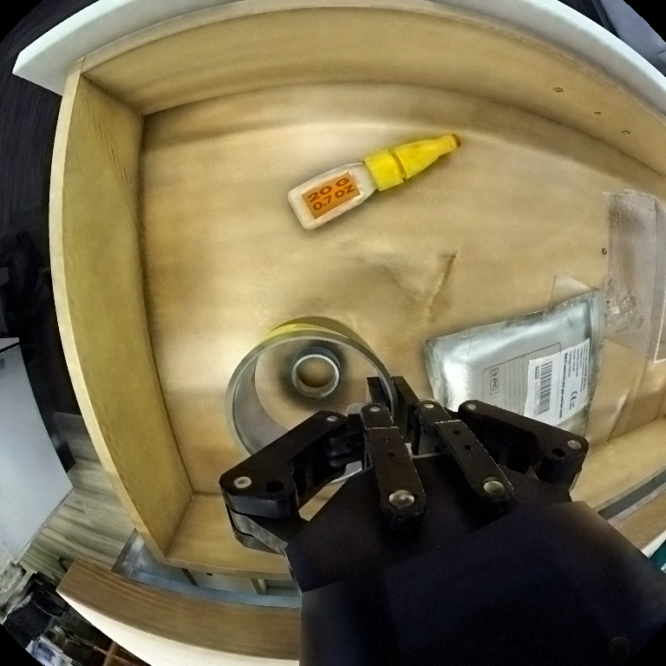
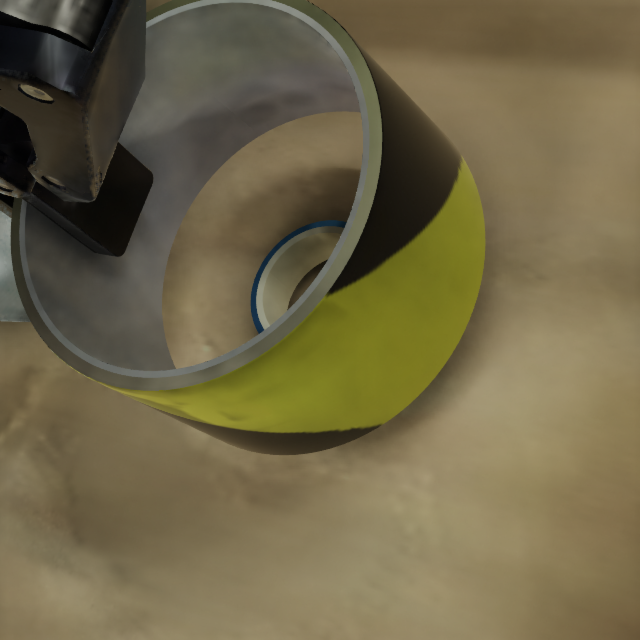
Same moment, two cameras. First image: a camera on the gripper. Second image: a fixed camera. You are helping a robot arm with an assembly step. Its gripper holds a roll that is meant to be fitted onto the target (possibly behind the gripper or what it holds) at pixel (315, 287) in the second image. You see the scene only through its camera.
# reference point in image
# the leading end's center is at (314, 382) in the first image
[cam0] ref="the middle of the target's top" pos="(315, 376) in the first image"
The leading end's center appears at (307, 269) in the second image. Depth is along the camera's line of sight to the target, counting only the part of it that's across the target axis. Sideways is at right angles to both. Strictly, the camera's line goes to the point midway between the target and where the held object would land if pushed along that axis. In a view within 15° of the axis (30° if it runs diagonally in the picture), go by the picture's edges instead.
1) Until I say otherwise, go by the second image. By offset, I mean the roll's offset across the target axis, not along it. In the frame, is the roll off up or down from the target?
up

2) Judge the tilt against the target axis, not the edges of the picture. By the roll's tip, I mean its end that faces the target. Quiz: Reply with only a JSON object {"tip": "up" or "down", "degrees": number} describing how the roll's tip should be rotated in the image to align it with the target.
{"tip": "down", "degrees": 4}

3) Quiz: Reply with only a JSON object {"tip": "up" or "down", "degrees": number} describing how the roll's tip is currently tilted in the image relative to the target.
{"tip": "up", "degrees": 4}
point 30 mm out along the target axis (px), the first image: (313, 397)
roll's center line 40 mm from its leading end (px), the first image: (311, 408)
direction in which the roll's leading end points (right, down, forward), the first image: [-0.02, -0.17, 0.98]
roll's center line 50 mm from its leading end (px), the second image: (191, 185)
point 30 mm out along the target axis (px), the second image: (254, 230)
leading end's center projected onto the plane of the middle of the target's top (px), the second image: (319, 280)
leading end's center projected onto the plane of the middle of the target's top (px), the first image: (314, 378)

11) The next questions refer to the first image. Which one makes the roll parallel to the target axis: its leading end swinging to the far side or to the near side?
near side

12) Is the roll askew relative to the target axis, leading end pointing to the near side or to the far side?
far side
